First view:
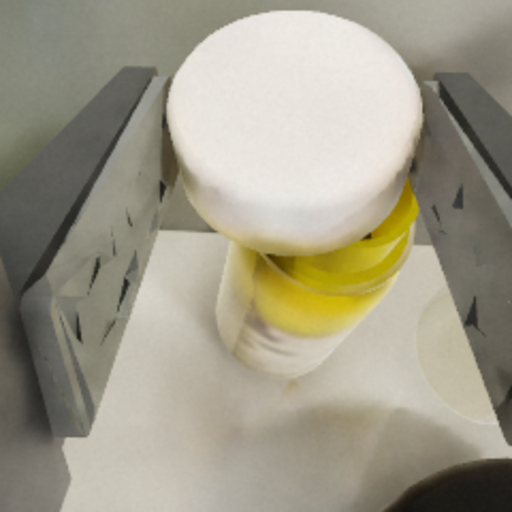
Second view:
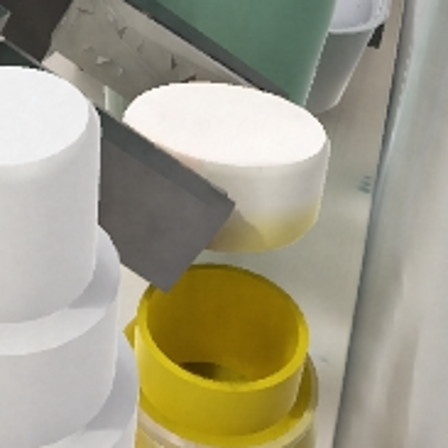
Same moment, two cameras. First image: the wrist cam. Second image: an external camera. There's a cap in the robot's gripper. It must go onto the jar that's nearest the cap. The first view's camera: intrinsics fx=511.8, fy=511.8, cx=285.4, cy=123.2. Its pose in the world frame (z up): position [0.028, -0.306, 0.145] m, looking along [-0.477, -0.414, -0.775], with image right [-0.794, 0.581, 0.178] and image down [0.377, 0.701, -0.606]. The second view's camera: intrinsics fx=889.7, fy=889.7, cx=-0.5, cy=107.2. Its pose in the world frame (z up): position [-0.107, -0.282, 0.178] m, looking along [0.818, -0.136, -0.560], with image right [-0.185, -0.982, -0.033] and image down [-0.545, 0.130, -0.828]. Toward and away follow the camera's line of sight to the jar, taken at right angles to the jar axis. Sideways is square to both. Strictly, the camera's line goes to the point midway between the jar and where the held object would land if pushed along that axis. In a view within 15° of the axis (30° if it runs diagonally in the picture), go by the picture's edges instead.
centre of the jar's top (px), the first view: [348, 177]
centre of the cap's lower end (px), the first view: [293, 155]
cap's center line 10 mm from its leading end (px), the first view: [294, 110]
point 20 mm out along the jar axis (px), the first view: [387, 103]
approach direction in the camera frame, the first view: [-0.18, 0.61, 0.78]
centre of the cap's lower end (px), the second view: [213, 199]
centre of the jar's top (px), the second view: [221, 322]
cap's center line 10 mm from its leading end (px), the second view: [222, 143]
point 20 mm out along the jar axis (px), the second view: [236, 224]
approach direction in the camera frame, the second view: [0.03, 0.83, 0.56]
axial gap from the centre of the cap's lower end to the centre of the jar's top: 13.2 mm
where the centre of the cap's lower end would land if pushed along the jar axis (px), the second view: [205, 260]
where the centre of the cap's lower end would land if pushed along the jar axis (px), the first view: [277, 200]
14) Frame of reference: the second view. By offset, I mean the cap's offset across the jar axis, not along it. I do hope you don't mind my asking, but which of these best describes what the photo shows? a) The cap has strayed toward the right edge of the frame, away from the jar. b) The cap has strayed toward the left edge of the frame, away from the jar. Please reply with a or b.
b
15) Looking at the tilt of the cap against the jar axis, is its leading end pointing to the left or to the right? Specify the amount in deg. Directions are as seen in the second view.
left, 1°
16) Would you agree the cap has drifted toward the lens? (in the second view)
No
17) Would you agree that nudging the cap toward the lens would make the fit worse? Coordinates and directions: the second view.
No
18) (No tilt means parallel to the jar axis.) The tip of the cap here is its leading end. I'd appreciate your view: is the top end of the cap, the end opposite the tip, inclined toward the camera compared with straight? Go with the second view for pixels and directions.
No
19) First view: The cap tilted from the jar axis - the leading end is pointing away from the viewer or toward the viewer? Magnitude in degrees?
away, 4°
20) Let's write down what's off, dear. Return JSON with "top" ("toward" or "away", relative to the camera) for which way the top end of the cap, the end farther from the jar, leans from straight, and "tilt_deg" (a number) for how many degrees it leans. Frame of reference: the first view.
{"top": "toward", "tilt_deg": 4}
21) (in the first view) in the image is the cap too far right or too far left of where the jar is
too far left
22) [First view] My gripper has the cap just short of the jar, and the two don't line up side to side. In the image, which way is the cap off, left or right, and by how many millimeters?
Left, 9.2 mm
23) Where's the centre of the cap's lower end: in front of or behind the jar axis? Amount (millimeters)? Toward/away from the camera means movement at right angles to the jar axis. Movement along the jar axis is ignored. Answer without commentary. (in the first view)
in front, 10.0 mm
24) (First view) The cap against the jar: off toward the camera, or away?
toward the camera
